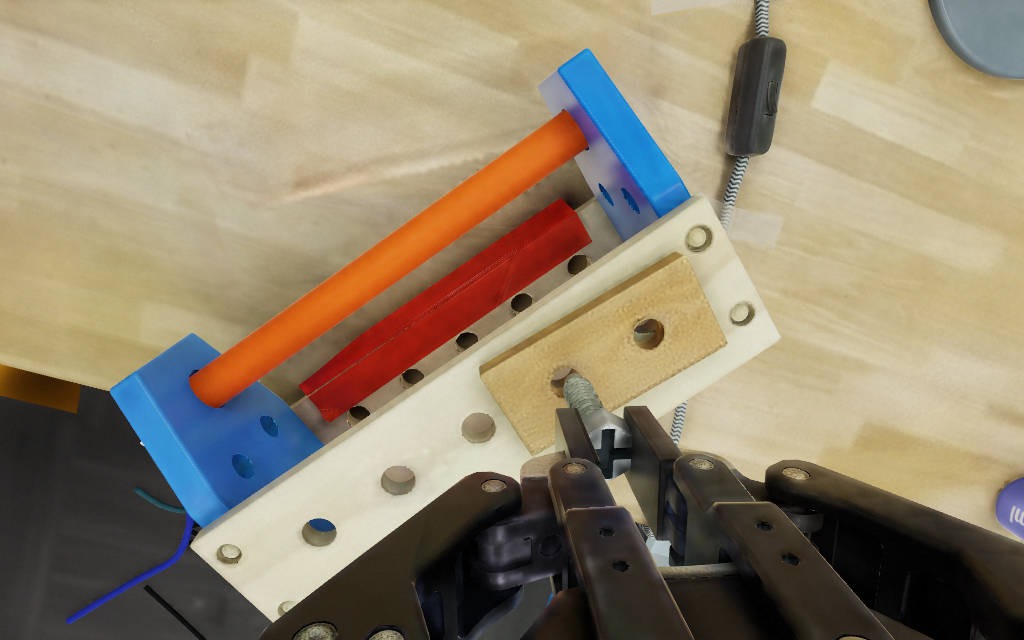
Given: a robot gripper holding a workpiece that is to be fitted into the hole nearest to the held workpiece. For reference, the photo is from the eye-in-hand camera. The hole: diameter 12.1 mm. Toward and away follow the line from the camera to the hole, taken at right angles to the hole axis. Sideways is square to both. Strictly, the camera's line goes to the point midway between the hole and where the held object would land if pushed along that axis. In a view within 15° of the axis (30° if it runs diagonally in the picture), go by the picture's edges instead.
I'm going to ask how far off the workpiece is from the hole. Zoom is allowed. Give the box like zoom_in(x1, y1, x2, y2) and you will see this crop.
zoom_in(510, 330, 620, 440)
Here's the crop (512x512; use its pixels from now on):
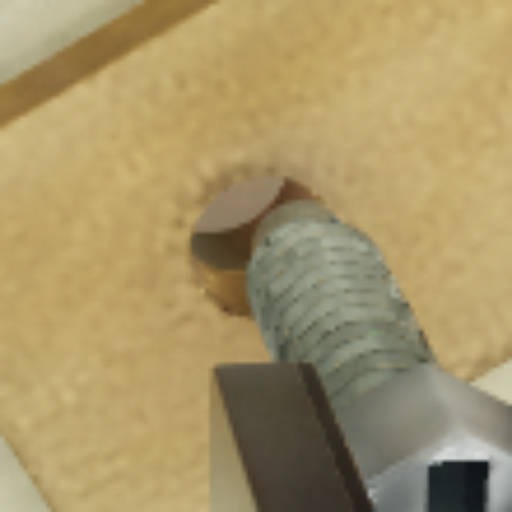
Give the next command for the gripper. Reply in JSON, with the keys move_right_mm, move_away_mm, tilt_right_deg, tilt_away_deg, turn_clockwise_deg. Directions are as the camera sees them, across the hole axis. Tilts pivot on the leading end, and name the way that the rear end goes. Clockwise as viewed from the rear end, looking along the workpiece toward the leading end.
{"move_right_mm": -2.7, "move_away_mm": 1.9, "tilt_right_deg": 2, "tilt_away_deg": 0, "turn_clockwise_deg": 0}
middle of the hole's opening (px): (263, 247)
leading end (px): (297, 239)
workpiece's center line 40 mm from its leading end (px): (411, 487)
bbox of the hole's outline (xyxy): [191, 178, 335, 315]
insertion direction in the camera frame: [-0.11, -0.28, 0.95]
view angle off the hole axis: 25.9°
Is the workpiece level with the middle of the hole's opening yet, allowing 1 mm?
no
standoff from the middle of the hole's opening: 5.4 mm
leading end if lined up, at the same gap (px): (277, 274)
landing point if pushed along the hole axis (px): (282, 214)
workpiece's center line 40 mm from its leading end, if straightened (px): (427, 476)
